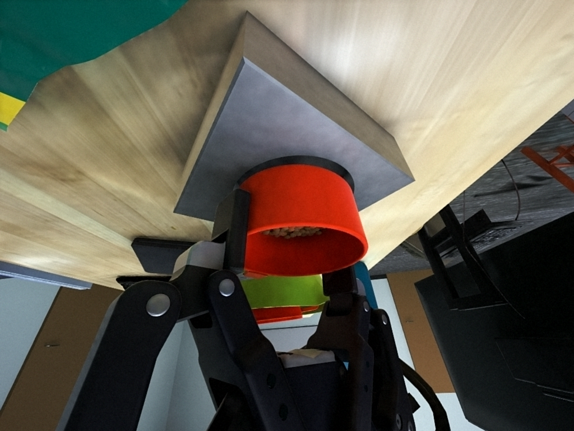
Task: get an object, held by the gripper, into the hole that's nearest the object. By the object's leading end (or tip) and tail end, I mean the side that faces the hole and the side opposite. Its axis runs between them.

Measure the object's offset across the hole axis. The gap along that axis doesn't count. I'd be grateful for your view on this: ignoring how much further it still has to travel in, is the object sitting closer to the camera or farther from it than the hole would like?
closer
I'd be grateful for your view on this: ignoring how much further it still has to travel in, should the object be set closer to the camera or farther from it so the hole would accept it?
farther
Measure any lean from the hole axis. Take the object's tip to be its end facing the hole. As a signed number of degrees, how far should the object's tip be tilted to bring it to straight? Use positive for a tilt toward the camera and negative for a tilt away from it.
+2°
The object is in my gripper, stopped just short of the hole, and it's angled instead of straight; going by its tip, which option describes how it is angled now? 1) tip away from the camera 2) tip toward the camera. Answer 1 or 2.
1
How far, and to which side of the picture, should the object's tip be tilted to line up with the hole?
3° to the left
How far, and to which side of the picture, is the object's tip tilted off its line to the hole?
3° to the right
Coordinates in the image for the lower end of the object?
(293,206)
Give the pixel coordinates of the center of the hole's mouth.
(293,200)
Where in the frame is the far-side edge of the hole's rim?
(296,226)
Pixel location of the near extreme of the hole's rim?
(289,155)
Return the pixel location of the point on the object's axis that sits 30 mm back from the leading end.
(295,251)
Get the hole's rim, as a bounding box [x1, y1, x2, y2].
[232, 155, 354, 227]
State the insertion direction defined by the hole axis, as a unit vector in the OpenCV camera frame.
[-0.07, -0.86, 0.50]
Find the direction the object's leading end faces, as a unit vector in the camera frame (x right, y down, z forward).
[-0.02, -0.85, 0.53]
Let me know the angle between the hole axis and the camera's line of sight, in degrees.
56°
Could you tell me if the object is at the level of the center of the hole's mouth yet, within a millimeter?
no
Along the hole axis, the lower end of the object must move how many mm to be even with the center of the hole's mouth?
8 mm
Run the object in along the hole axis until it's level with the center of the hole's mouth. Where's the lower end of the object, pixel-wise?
(292,196)
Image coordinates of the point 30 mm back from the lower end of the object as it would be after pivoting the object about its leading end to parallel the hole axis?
(298,252)
